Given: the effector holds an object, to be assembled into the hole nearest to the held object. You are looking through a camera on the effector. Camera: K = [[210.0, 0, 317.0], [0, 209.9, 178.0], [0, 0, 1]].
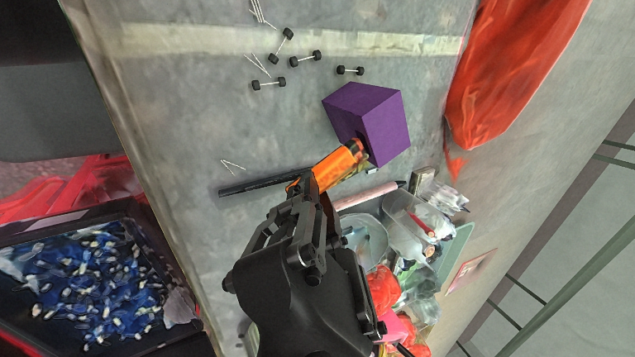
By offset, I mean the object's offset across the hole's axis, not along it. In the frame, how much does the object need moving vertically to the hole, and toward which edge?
1.8 mm, toward the top edge
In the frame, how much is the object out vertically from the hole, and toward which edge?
1.8 mm, toward the bottom edge
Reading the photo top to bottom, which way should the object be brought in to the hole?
Toward the top
